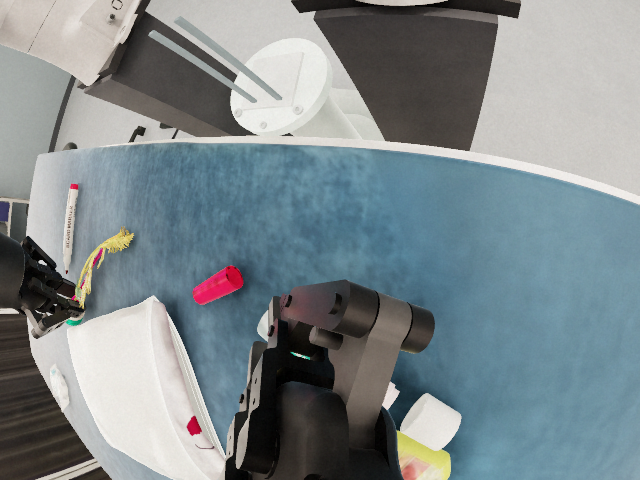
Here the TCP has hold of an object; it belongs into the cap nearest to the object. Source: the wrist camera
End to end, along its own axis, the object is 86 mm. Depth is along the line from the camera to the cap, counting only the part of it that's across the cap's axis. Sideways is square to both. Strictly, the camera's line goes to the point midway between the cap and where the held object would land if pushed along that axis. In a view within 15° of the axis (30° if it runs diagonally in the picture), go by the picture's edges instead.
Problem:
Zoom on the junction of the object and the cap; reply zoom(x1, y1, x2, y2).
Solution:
zoom(360, 370, 460, 470)
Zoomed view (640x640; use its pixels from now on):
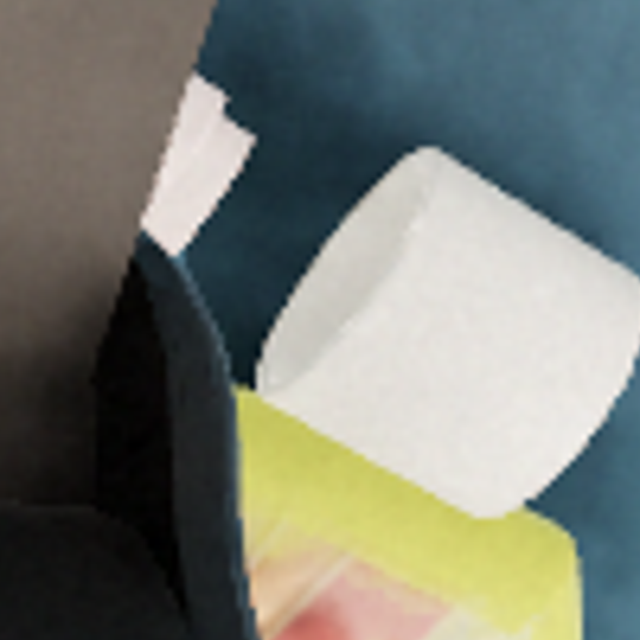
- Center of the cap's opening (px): [345, 271]
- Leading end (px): [187, 227]
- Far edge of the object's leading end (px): [182, 222]
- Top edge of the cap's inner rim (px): [419, 162]
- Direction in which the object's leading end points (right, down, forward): [0.77, 0.47, -0.43]
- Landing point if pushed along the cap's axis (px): [326, 314]
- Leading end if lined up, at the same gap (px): [209, 186]
